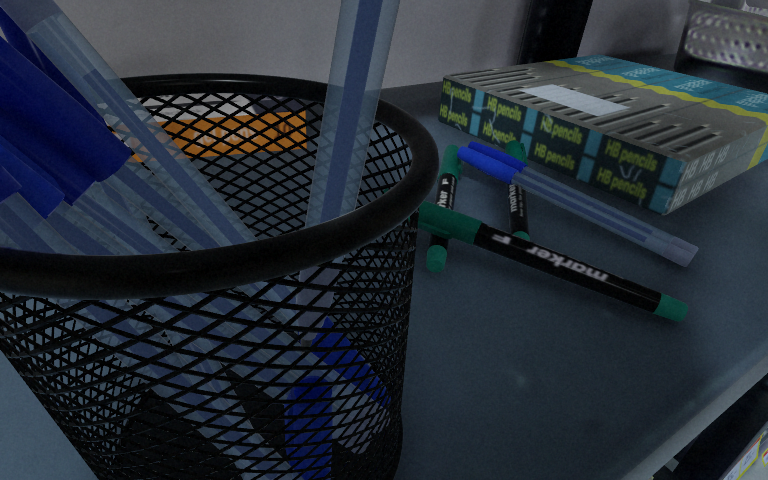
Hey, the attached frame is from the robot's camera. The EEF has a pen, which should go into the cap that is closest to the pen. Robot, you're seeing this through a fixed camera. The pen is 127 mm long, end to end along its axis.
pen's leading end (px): (303, 357)
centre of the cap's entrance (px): (311, 390)
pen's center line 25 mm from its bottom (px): (323, 252)
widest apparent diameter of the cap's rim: 34 px
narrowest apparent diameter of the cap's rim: 26 px
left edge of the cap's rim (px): (293, 392)
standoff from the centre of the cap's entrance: 1.59 cm
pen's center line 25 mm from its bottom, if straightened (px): (298, 252)
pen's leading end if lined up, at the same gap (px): (309, 338)
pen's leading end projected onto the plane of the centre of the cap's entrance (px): (305, 409)
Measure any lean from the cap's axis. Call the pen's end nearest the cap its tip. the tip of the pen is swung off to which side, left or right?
left
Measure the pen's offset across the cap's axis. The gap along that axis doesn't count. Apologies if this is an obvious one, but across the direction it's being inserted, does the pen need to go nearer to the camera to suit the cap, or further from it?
further
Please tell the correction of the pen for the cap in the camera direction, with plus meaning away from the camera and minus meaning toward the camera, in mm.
+5.0 mm
